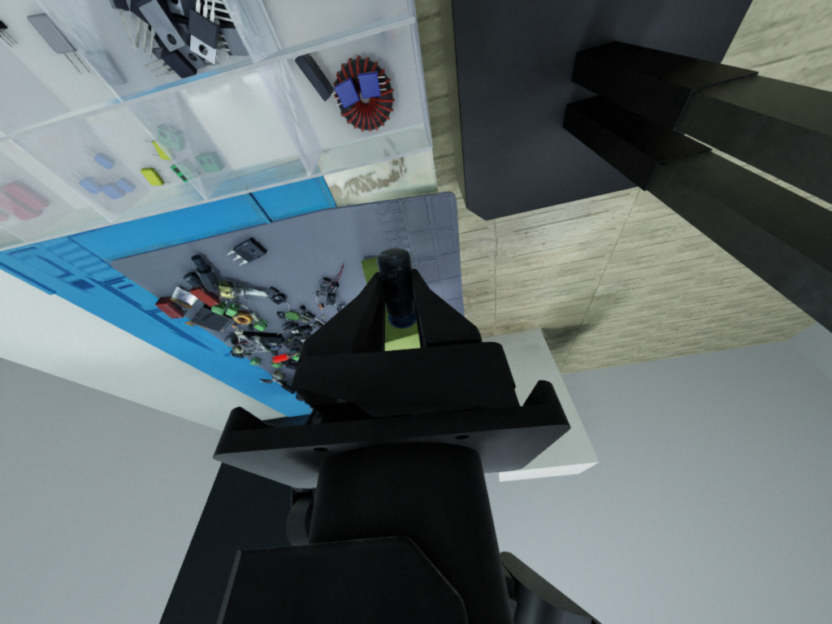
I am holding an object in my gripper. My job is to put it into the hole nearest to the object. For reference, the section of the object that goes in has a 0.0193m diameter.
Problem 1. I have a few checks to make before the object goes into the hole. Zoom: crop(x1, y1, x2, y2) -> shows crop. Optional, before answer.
crop(320, 240, 490, 410)
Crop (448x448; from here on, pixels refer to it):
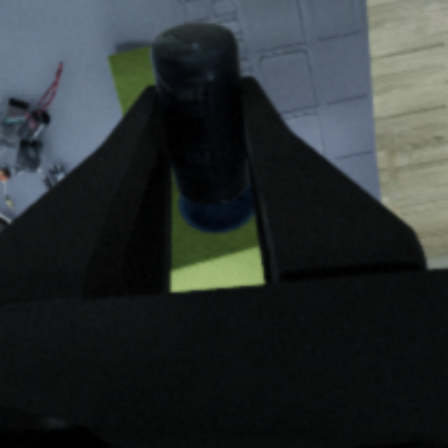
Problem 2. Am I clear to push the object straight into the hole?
Not yet. Tilt the object's tail end 10.9° toward the camera, pivoting on its leading end. Shift the object 10.7 mm away from the camera. Then guide it straight in.
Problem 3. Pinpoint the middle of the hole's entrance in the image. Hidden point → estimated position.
[218, 200]
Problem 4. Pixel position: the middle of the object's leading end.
[214, 183]
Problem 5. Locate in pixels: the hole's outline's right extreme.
[254, 195]
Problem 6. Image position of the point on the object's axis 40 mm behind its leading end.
[191, 41]
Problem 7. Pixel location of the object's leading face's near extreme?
[217, 208]
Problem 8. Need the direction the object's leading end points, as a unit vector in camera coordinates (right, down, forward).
[0.08, 0.76, 0.64]
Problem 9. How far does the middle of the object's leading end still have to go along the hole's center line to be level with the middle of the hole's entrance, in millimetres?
20.3 mm
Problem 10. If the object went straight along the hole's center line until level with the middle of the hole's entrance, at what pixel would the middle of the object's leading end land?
[221, 230]
